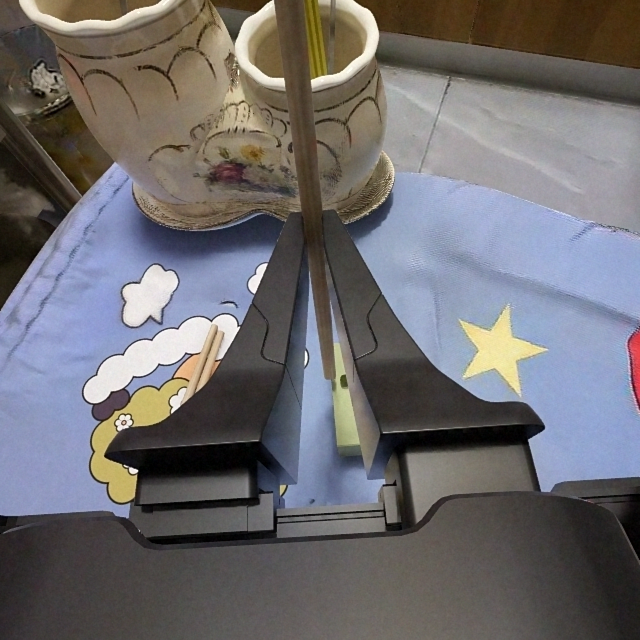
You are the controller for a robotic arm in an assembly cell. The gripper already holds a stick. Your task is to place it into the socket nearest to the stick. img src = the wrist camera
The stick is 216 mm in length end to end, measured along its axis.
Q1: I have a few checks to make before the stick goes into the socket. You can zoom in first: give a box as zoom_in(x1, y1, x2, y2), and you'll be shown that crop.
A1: zoom_in(290, 330, 390, 430)
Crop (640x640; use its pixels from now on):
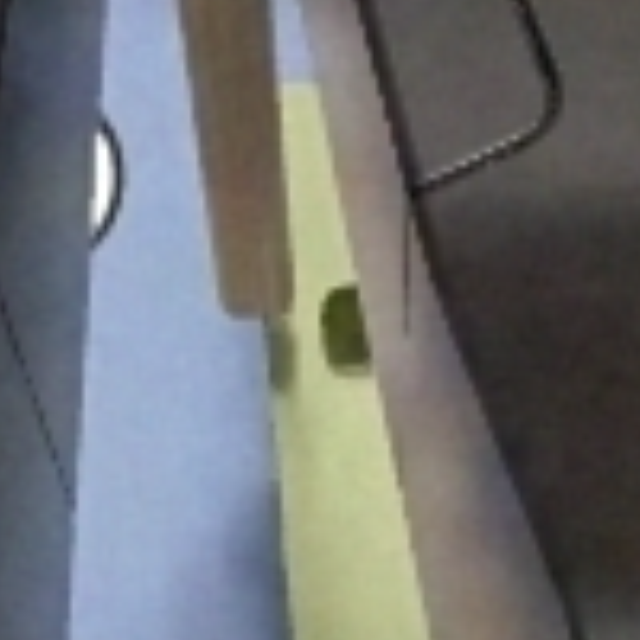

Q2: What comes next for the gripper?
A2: Tilt the stick's tail end 2° nearer to the camera, pivoting on its bottom. Shift the stick 9 mm to the right and 2 mm nearer to the camera. Then push it straight in.

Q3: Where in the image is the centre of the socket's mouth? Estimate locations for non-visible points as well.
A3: [371, 329]

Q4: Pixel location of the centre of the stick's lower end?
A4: [256, 285]

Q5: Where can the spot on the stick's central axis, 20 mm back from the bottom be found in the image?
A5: [246, 192]

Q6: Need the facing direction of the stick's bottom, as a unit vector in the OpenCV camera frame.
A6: [0.06, 0.46, 0.89]

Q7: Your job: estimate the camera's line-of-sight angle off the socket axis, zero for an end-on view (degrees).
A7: 17°

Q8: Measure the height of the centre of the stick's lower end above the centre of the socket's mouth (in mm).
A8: 11 mm

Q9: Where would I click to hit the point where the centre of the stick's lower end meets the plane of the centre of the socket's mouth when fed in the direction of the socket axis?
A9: [264, 325]

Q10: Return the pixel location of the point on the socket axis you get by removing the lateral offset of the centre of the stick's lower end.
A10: [367, 289]

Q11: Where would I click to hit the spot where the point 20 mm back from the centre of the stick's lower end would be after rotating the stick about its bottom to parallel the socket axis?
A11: [239, 203]
